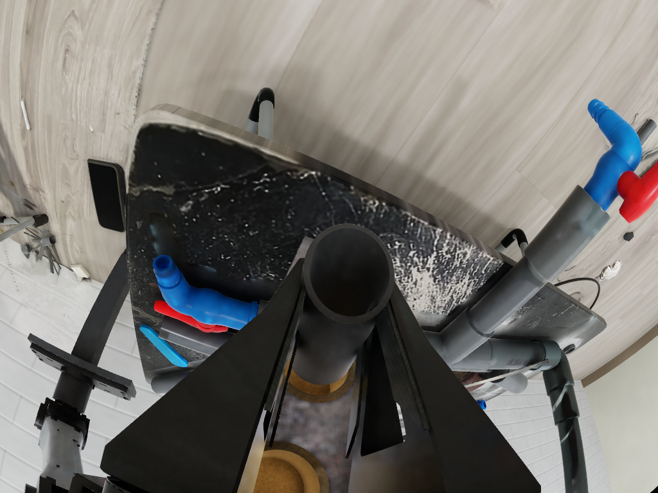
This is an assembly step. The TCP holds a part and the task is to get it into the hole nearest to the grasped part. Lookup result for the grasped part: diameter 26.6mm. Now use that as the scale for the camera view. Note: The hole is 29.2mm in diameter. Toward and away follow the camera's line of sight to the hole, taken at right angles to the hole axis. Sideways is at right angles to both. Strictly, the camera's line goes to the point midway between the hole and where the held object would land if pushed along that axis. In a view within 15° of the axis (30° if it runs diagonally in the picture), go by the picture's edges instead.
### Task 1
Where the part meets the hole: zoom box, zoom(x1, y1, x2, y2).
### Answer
zoom(220, 250, 450, 480)
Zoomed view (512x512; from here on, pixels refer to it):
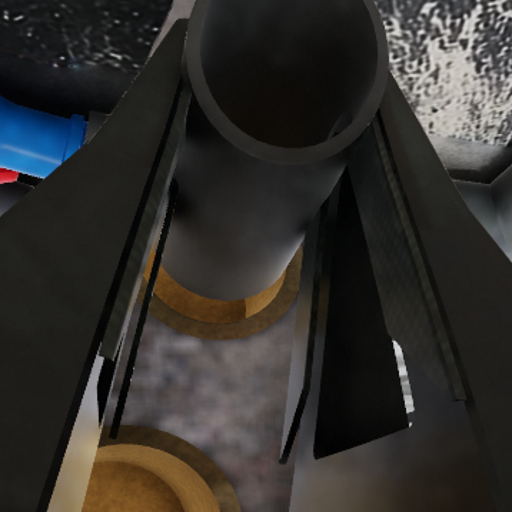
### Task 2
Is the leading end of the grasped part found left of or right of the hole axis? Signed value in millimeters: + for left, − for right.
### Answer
-0.1
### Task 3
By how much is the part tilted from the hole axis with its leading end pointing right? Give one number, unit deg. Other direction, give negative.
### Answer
4
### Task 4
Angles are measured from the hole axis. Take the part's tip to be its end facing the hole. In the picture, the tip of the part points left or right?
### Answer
right
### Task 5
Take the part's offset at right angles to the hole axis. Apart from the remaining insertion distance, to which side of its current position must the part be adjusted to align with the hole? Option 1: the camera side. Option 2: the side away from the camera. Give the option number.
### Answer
1
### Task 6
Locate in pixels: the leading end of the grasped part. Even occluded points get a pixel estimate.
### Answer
(222, 236)
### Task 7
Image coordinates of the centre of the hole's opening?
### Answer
(213, 251)
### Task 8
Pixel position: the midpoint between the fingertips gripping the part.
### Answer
(268, 70)
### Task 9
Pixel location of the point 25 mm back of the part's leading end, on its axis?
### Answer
(248, 166)
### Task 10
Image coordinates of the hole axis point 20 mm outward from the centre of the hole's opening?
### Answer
(239, 204)
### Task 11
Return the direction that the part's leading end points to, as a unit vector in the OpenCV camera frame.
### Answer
[-0.19, 0.73, 0.66]
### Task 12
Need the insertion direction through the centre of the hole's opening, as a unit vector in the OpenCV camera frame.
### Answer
[-0.25, 0.71, 0.66]
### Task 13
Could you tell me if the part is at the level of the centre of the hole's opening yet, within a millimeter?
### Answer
No
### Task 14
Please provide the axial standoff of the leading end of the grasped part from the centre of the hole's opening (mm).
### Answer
3.9
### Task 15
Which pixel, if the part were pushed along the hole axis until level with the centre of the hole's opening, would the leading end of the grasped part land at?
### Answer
(217, 244)
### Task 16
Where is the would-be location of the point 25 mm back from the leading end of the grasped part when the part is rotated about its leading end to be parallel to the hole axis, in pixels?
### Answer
(258, 169)
